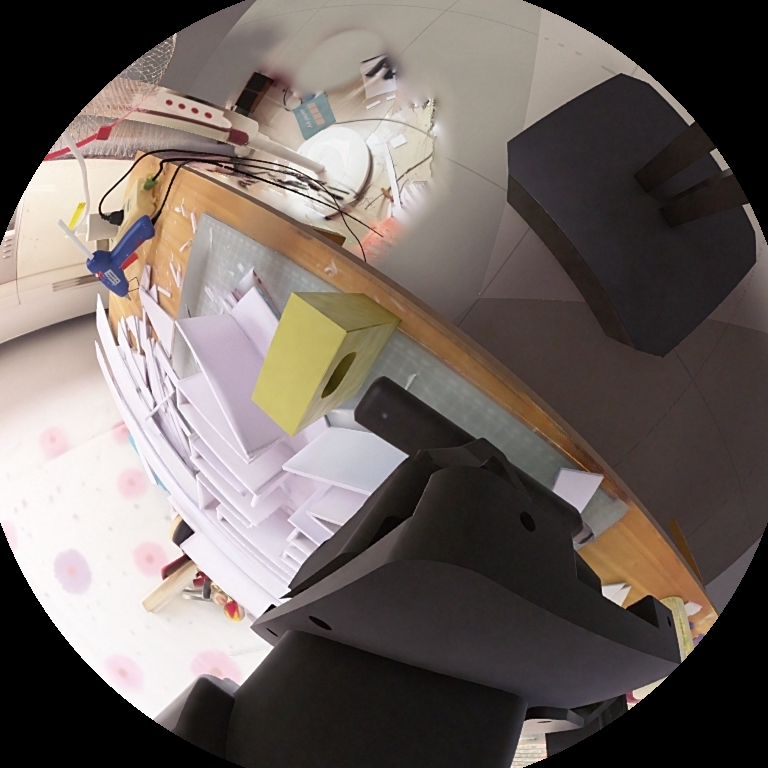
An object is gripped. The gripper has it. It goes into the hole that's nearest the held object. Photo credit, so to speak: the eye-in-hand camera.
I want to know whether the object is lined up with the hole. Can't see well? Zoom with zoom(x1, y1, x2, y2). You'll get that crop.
zoom(290, 270, 510, 490)
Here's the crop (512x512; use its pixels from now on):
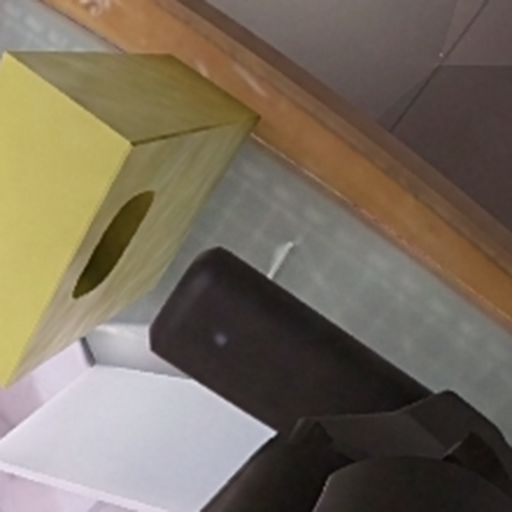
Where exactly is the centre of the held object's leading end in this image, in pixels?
(173, 291)
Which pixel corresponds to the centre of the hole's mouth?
(113, 245)
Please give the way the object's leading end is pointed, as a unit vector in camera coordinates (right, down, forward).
[-0.83, -0.56, 0.00]
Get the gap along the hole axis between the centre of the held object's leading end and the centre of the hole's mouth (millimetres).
16 mm
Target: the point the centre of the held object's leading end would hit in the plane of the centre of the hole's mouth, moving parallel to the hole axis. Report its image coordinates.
(108, 239)
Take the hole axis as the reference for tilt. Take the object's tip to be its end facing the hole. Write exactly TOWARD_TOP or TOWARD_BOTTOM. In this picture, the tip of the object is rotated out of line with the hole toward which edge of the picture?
TOWARD_BOTTOM
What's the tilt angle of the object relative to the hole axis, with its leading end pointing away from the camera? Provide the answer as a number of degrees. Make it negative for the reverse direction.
-8
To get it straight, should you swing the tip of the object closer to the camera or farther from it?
farther
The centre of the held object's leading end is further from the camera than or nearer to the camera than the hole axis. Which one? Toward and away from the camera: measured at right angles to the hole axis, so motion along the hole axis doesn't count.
Nearer
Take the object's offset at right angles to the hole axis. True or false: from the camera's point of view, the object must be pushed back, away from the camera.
True
